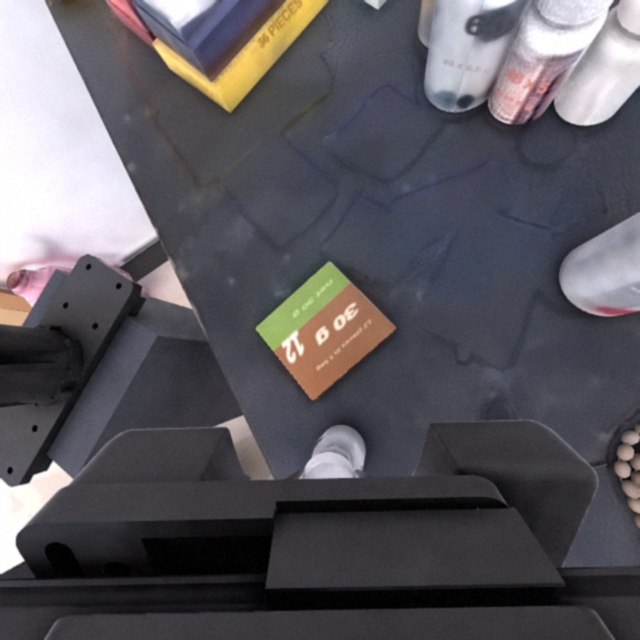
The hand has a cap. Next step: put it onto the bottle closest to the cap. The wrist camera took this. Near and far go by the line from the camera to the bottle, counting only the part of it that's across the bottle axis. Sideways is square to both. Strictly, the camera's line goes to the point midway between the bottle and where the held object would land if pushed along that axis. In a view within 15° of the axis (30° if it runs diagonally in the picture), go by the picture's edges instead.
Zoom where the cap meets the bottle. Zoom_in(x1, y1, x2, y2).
zoom_in(270, 430, 380, 540)
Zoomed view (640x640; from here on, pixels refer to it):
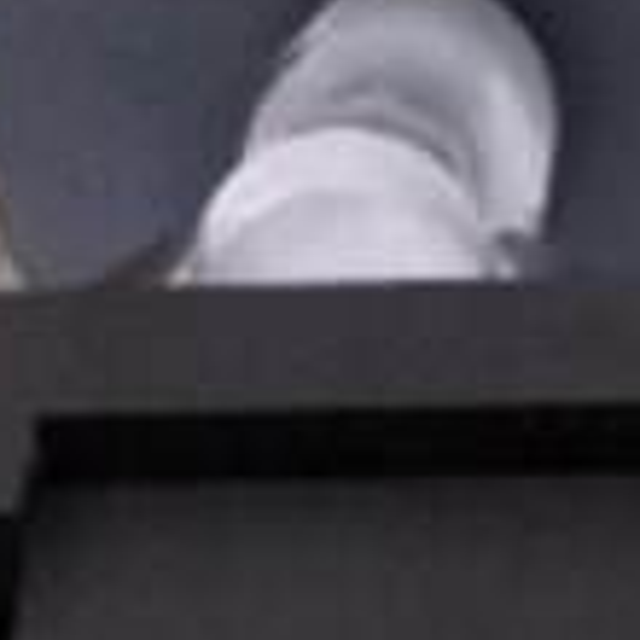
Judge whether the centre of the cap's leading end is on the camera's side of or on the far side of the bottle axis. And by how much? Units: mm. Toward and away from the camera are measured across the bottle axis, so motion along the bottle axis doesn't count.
0 mm
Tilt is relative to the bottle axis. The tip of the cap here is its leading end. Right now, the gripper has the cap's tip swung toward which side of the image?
Left
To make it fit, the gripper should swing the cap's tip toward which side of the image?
Right
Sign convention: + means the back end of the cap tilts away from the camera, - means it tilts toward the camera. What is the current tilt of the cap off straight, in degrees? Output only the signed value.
+6
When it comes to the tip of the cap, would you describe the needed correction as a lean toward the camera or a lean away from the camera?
Away
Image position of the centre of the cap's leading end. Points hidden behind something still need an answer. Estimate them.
[343, 268]
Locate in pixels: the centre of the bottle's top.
[366, 228]
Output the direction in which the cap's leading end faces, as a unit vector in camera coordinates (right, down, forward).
[0.02, -0.04, 1.00]
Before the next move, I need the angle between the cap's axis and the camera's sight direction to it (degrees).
31°
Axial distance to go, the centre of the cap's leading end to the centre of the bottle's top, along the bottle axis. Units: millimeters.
12 mm
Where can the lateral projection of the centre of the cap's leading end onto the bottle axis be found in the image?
[346, 275]
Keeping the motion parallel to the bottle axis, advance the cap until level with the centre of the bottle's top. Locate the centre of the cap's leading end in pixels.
[362, 222]
